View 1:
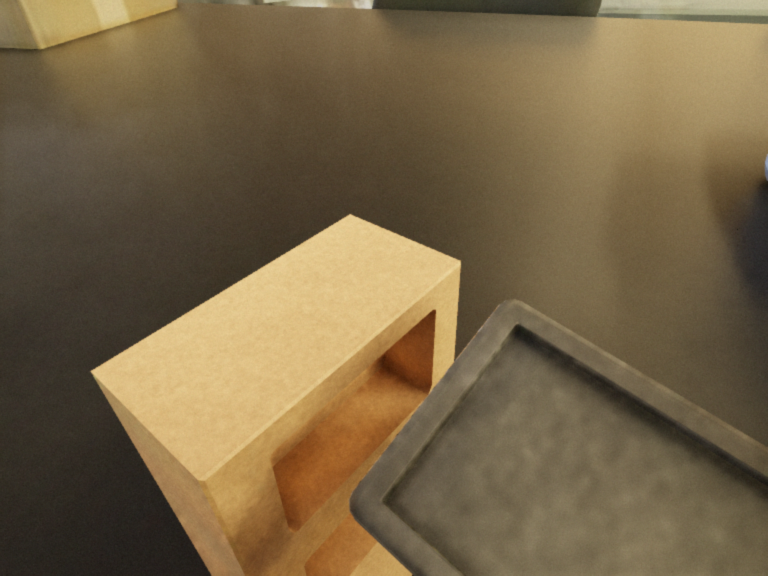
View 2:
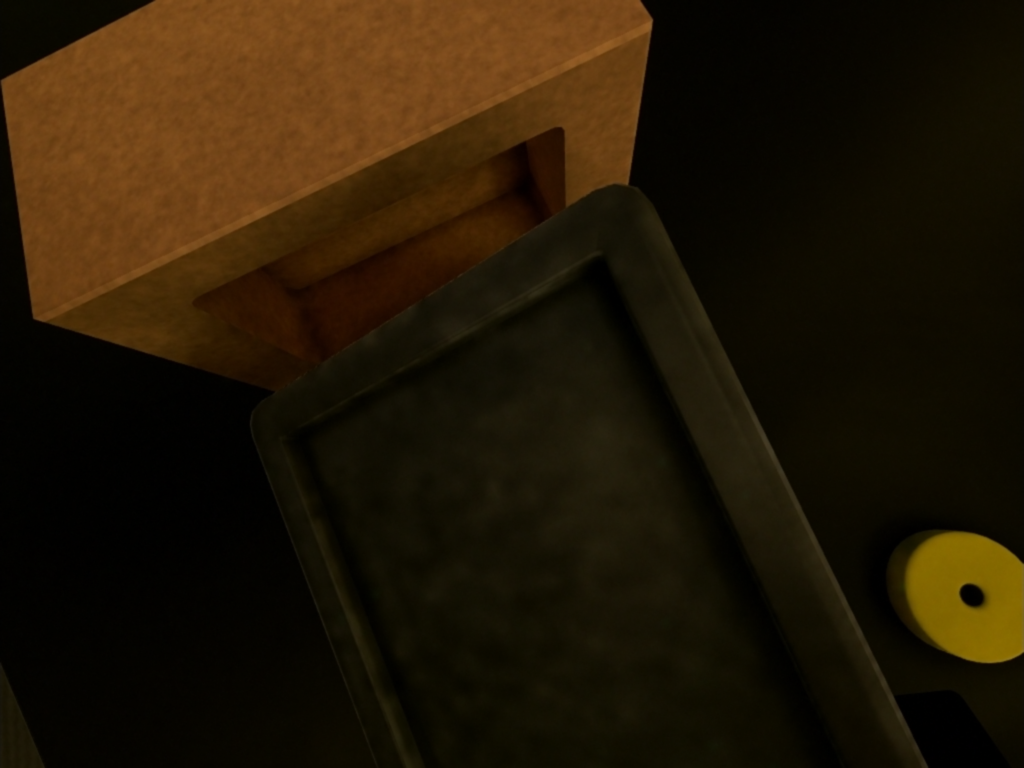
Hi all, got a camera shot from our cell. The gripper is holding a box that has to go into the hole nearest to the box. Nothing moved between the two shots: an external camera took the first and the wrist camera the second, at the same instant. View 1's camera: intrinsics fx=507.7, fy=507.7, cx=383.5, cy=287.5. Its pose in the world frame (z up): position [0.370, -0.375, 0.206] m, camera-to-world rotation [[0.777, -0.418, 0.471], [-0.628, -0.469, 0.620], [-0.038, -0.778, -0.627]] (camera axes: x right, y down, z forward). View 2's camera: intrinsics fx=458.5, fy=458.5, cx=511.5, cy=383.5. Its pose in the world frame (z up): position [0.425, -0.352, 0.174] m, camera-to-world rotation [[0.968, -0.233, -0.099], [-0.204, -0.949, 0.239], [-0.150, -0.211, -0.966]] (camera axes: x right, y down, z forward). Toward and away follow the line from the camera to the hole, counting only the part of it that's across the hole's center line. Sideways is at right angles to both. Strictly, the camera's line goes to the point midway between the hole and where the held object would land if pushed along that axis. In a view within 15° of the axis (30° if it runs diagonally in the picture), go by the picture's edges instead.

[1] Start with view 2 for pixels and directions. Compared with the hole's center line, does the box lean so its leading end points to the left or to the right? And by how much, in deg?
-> 0°
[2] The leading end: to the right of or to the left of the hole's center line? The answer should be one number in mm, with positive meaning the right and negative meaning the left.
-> 3.6
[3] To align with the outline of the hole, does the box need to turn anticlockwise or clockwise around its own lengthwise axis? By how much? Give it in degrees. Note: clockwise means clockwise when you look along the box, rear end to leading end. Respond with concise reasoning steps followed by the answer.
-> Across its leading end, its midline runs from [330, 402] to [649, 217]
Matched to the hole, that would run from [286, 402] to [647, 244]
So it's rolled about 20° anticlockwise
Final answer: Clockwise, 20°
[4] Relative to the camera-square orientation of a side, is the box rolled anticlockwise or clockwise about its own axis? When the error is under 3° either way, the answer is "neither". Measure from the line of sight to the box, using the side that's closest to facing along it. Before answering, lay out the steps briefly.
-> Across its leading end, its midline runs from [330, 402] to [649, 217]
Square to the camera, that would run from [275, 401] to [642, 252]
So it's rolled about 26° anticlockwise
Final answer: Anticlockwise
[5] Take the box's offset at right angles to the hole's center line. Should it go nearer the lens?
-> No
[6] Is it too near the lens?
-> Yes
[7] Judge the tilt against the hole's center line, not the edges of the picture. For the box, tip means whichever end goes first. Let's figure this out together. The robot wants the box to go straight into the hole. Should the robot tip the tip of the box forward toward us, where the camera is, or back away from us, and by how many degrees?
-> Back away from us, 7 degrees.
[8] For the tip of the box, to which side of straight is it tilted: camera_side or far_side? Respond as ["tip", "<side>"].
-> ["tip", "camera_side"]
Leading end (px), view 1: [435, 414]
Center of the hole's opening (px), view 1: [367, 416]
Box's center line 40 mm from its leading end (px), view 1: [627, 557]
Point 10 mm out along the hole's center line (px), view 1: [402, 441]
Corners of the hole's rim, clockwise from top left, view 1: [266, 457], [435, 307], [432, 390], [291, 536]
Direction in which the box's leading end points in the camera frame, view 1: [-0.75, -0.49, 0.44]
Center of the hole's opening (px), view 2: [412, 271]
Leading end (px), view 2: [462, 325]
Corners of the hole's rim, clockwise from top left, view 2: [180, 304], [562, 123], [569, 249], [317, 365]
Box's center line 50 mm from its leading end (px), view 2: [632, 735]
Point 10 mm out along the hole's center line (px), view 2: [434, 329]
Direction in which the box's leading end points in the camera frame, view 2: [-0.39, -0.91, 0.13]
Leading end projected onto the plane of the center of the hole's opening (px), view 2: [422, 228]
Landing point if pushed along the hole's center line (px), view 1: [379, 379]
